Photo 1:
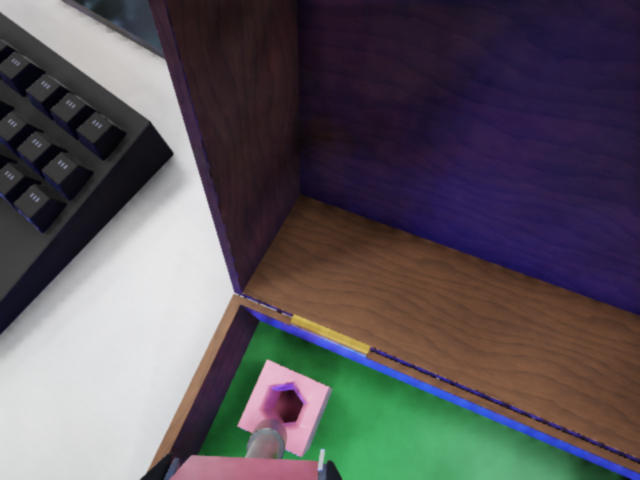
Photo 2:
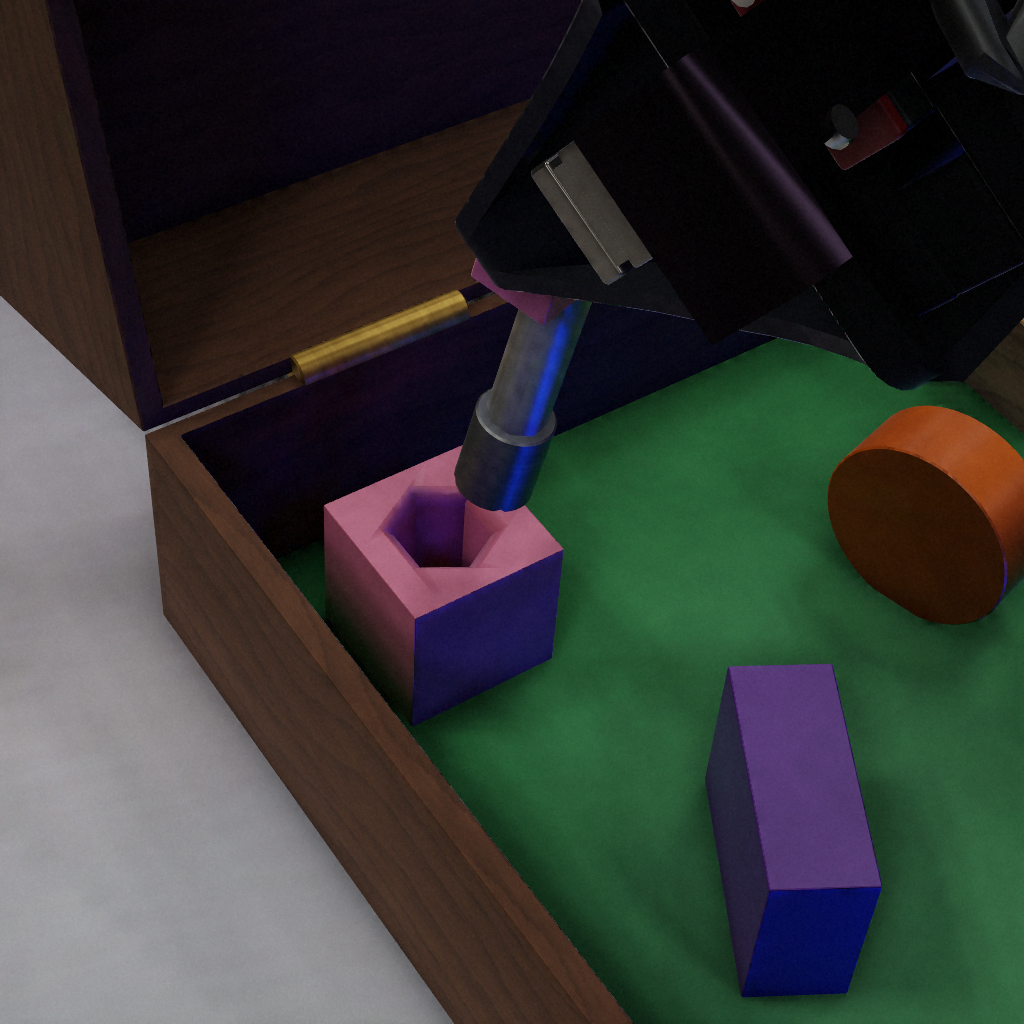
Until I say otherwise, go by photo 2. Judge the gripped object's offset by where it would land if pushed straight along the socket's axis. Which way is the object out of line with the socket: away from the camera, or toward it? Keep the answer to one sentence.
It is out of line toward the camera.

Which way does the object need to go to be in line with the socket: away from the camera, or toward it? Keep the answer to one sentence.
It needs to go away from the camera.

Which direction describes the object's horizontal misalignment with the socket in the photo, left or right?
Right

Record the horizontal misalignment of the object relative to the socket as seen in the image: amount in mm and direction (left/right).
6.8 mm right

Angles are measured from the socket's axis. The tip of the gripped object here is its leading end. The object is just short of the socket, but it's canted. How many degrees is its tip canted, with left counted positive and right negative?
+11°
